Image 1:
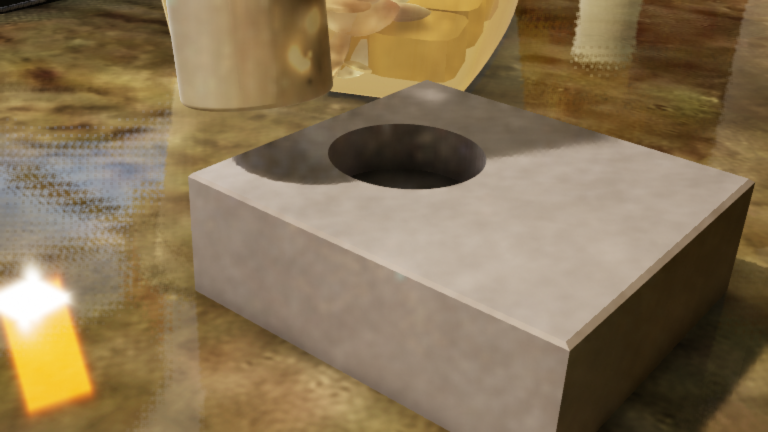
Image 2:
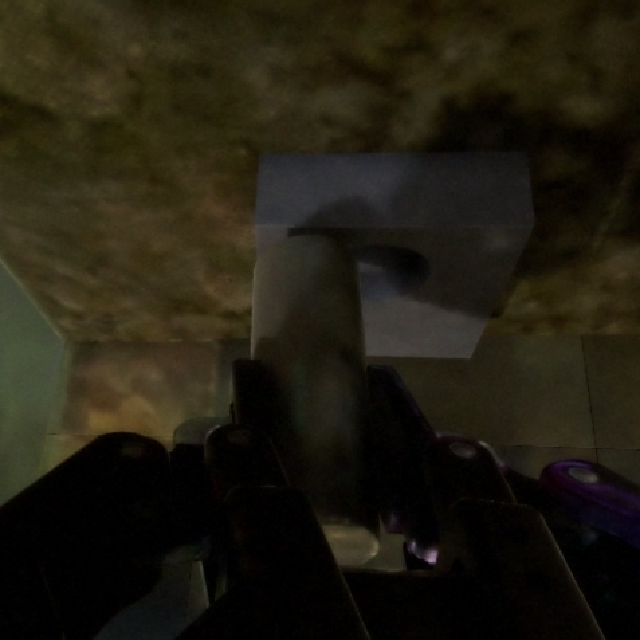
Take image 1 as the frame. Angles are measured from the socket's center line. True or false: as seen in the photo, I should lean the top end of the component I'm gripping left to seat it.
False
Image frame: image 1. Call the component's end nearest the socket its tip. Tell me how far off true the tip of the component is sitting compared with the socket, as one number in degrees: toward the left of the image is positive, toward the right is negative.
-6.2°
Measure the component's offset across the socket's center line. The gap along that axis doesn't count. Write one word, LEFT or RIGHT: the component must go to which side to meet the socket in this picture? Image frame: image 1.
RIGHT
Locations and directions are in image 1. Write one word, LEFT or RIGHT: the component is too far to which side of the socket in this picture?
LEFT
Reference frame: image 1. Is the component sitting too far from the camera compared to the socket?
No
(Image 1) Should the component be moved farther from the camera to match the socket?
Yes
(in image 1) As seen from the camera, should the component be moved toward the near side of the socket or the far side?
far
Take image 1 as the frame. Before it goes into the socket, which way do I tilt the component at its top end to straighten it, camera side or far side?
Camera side
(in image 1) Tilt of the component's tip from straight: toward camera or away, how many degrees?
Toward, 9.1°
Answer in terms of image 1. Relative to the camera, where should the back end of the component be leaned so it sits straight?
Toward the camera
